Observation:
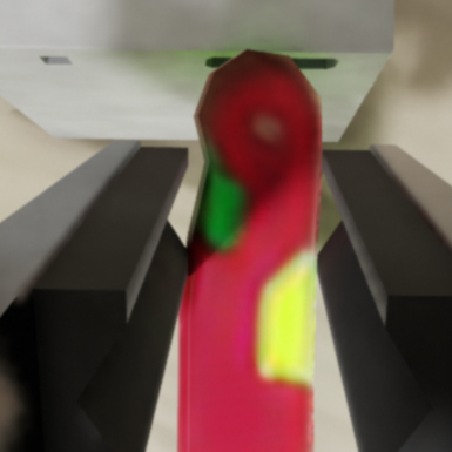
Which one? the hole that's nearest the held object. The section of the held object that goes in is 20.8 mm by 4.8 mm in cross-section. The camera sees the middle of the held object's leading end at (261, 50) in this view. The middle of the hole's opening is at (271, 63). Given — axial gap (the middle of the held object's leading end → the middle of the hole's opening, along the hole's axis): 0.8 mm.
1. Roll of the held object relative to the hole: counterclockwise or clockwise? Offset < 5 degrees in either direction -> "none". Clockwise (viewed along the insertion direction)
clockwise
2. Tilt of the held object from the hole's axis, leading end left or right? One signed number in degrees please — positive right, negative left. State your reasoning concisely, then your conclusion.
Leading end at (261, 50)
50 mm back along its center line: (252, 357)
If it were straight, that would be at (257, 370)
The difference has a component of 5.5 px left
At about 6.16 px/mm, that's 5.5 / 6.16 = 0.9 mm
Its back end leans asin(0.9 / 50) = 1° that way, so its leading end points right
Answer: 1
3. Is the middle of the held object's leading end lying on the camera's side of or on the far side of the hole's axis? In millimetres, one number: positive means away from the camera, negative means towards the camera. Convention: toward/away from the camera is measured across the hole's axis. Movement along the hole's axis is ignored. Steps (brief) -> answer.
Leading end at (261, 50), hole at (271, 63)
Gap along the axis ≈ 0.8 mm
Pushed straight in, it lands at (261, 45)
Its miss has a component of 17.6 px towards the camera
Scale that way ≈ 1.76 px/mm
Offset = 17.6 / 1.76 = 10.0 mm
Answer: -10.0
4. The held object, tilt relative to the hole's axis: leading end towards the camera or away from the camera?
towards
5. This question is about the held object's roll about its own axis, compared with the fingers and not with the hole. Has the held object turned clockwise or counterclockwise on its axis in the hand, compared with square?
clockwise
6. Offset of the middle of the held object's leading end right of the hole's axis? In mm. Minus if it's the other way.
-1.6
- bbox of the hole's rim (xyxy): [205, 57, 339, 69]
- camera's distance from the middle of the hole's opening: 14.4 cm
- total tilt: 13 degrees
